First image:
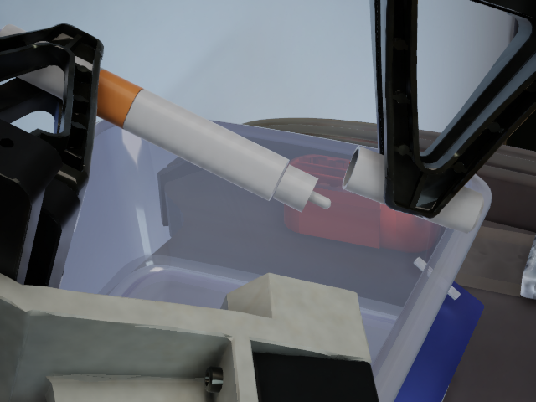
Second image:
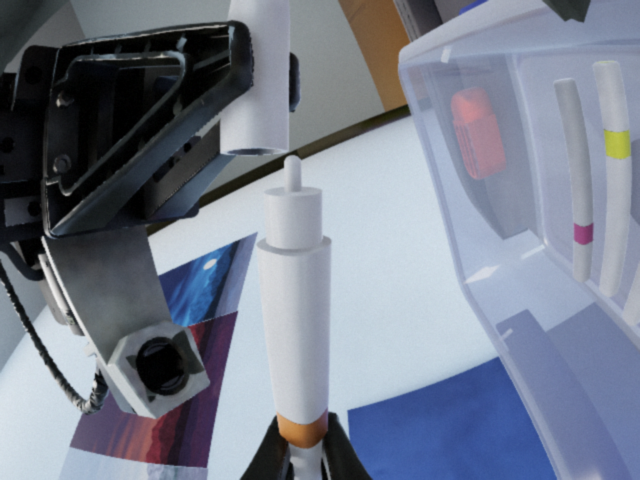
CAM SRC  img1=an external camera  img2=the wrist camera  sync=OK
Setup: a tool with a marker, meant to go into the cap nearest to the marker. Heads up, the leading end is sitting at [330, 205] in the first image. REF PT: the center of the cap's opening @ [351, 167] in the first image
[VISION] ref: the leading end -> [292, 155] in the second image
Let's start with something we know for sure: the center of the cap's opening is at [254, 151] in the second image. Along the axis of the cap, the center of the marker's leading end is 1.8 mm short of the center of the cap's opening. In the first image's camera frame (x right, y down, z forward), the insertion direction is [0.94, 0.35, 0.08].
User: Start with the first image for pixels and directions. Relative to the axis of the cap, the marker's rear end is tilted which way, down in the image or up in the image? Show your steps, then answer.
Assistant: Leading end at [330, 205]
50 mm back along its center line: [167, 125]
If it were straight, that would be at [158, 141]
The difference has a component of 17.9 px up in the image
At about 3.66 px/mm, that's 17.9 / 3.66 = 4.9 mm
Its rear end leans asin(4.9 / 50) = 6° that way, so its leading end points down in the image
Final answer: up

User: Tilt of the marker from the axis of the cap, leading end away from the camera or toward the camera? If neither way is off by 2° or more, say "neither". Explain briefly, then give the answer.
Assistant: If it were straight, the marker would be seen about 82° from end-on
It's seen about 89° from end-on
Its rear end leans 89 - 82 = 7° away from the camera, so its leading end points toward the camera
Final answer: toward

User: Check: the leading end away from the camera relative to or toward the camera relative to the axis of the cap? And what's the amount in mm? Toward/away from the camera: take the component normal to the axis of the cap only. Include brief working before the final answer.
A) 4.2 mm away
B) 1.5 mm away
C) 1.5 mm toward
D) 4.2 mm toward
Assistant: The first image: leading end at [330, 205], cap at [351, 167]
The second image: leading end at [292, 155], cap at [254, 151]
Let g be the gap along the axis, d the offset away from the first image's camera, and s the offset downward in the first image
s ≈ 11.8 mm
In the first image it looks 1.6 mm out along the axis: 0.99 g + 0.14 d = 1.6
In the second image it looks 6.5 mm across the axis (right is positive): 0.76 d + 0.65 s = 6.5
Solving: g = 1.8 mm, d = -1.5 mm
Final answer: C

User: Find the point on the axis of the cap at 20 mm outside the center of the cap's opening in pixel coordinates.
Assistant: [283, 142]

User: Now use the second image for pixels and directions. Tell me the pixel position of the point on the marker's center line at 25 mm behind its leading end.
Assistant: [296, 287]

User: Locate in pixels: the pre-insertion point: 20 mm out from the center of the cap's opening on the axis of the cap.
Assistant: [256, 249]

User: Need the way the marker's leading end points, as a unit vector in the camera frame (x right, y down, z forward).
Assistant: [0.00, -0.94, -0.33]

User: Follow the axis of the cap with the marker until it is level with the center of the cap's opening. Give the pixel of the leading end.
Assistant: [292, 144]

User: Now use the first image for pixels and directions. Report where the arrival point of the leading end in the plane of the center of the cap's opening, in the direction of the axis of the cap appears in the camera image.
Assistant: [336, 207]

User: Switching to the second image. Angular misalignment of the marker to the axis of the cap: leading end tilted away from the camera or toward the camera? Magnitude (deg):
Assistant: toward, 9°

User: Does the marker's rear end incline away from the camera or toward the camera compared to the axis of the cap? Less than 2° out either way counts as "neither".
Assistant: away

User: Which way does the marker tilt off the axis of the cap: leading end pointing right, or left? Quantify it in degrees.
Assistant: left, 1°
